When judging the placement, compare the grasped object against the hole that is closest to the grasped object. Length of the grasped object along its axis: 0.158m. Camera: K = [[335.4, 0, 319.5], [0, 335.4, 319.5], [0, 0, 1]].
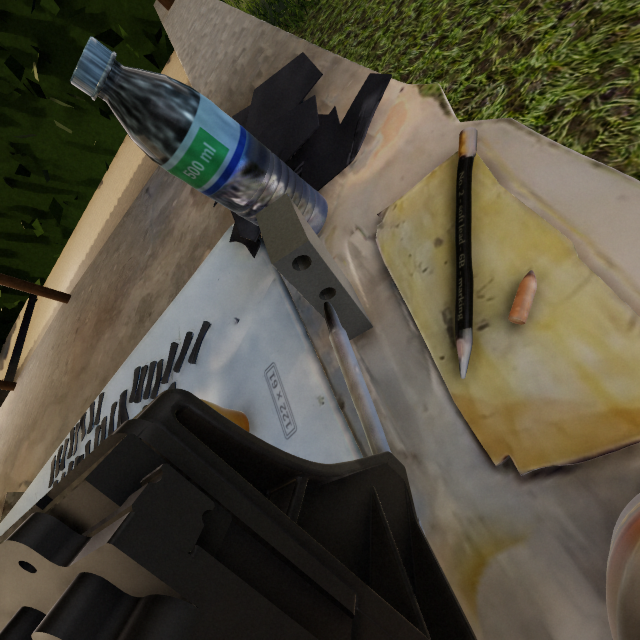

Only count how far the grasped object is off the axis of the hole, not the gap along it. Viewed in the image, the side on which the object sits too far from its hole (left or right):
Left
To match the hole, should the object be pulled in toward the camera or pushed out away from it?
Pushed out
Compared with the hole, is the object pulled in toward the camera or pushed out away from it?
Pulled in
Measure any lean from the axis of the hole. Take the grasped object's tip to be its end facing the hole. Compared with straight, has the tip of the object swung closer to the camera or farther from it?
closer
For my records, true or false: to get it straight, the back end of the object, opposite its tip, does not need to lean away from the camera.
True
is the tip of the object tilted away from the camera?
no
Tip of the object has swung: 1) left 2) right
2
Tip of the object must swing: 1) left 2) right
1
